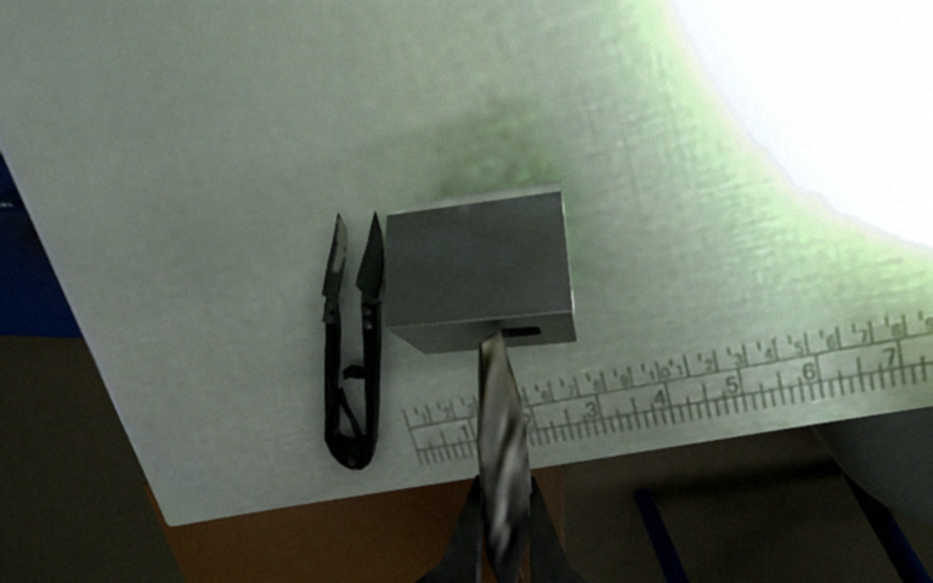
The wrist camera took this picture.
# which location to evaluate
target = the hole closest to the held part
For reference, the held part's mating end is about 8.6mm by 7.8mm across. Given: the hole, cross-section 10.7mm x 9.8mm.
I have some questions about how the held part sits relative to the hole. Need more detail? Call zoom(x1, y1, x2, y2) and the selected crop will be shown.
zoom(370, 230, 590, 450)
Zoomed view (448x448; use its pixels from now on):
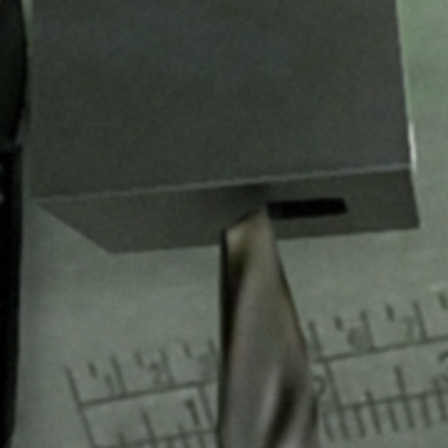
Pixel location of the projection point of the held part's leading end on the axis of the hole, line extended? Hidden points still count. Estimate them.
(304, 217)
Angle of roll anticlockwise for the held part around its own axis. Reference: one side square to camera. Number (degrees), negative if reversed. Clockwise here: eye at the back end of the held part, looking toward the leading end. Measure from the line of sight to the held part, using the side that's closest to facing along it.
-7.5
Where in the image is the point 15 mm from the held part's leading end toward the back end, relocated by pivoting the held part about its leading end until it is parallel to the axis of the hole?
(260, 331)
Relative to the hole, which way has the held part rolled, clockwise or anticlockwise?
clockwise
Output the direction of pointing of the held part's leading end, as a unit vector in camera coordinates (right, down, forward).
[-0.04, -1.00, 0.08]
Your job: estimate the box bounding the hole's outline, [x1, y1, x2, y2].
[257, 197, 348, 219]
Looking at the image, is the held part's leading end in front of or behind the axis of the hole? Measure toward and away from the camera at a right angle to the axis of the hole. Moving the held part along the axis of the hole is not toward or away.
in front
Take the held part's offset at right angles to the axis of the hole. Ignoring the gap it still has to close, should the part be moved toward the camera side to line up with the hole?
No
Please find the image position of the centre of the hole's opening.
(303, 208)
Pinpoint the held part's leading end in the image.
(253, 205)
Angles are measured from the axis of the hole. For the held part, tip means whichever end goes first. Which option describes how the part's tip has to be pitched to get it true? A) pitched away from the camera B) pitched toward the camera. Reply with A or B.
A
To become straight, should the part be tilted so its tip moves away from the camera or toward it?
It should be tilted so its tip moves away from the camera.
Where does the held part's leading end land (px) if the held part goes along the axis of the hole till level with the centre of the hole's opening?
(252, 196)
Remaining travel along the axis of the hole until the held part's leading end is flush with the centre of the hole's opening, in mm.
1.1 mm
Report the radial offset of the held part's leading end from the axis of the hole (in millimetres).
9.6
